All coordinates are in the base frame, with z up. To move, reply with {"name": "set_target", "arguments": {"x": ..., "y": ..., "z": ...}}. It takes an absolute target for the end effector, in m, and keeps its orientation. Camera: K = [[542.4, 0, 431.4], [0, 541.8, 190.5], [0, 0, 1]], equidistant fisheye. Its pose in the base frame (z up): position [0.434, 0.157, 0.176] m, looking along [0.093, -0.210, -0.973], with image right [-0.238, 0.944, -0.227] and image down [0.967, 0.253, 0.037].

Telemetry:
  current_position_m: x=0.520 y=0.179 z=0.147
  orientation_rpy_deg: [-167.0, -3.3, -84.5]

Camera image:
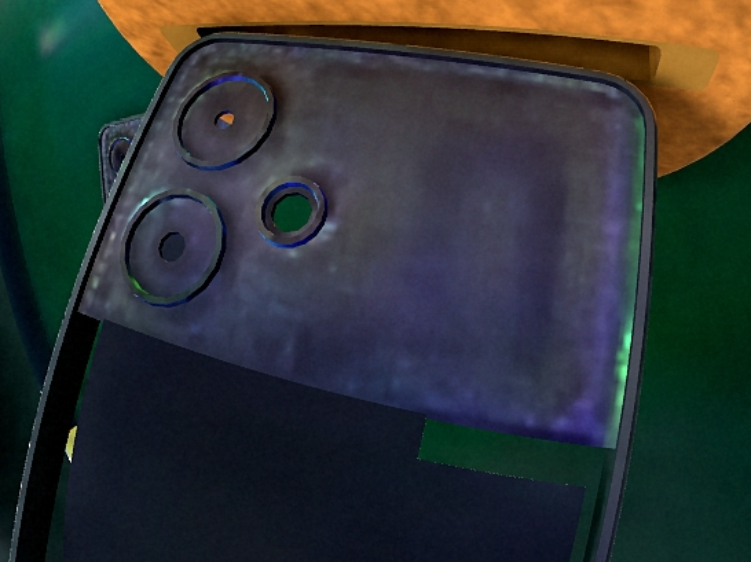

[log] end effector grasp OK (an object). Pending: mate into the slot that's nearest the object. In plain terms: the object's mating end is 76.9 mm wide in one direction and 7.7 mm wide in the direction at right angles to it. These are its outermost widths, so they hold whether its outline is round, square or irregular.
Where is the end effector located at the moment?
x=0.520 y=0.179 z=0.147

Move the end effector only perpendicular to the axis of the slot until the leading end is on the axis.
{"name": "set_target", "arguments": {"x": 0.520, "y": 0.179, "z": 0.147}}

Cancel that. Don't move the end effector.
{"name": "set_target", "arguments": {"x": 0.520, "y": 0.179, "z": 0.147}}

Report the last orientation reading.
[-167.0, -3.3, -84.5]
